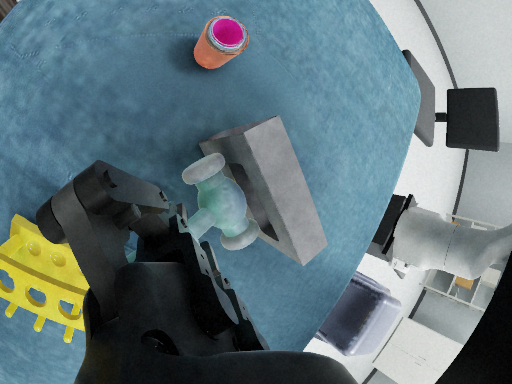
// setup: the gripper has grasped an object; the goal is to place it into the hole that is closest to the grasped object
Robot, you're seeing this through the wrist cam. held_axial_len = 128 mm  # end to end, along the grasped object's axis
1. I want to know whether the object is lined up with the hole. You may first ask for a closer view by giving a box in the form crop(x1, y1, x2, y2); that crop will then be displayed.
crop(140, 60, 360, 280)
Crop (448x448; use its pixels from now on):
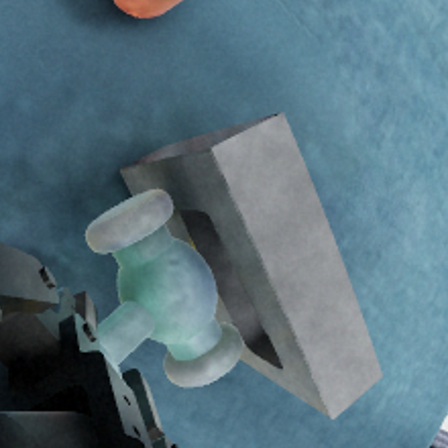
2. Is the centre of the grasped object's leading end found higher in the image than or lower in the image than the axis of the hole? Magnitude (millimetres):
16.5 mm higher
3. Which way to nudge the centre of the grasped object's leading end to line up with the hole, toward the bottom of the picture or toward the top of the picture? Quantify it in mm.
16.5 mm down
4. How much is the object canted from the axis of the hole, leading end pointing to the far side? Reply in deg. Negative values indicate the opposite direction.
23
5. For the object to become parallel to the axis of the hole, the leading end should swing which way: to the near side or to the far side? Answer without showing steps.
Near side
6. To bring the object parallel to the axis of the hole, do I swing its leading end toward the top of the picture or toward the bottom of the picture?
Down
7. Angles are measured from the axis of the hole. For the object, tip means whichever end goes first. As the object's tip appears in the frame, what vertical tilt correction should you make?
Tip tilted down
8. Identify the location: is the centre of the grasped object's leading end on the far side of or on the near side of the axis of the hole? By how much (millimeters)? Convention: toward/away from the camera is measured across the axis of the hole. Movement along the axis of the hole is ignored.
Hard to tell from this view: probably between 4.0 mm to the near side and 8.0 mm to the far side. I'd look again from closer, or from another side.
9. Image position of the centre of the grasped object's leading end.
(195, 265)
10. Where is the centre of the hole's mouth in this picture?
(231, 291)
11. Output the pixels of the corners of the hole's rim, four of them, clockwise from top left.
(175, 208), (209, 211), (288, 374), (247, 349)
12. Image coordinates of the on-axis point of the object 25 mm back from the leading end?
(156, 300)
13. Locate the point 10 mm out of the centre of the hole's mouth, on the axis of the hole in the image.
(211, 304)
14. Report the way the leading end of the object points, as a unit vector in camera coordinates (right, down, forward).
[0.53, -0.53, 0.66]
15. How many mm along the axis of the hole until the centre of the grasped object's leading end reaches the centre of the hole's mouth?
6.6 mm
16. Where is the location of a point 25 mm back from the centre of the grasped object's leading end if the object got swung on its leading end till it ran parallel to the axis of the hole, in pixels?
(144, 298)
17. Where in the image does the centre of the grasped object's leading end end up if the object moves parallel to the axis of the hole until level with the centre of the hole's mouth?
(209, 257)
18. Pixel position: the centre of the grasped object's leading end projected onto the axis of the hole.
(218, 299)
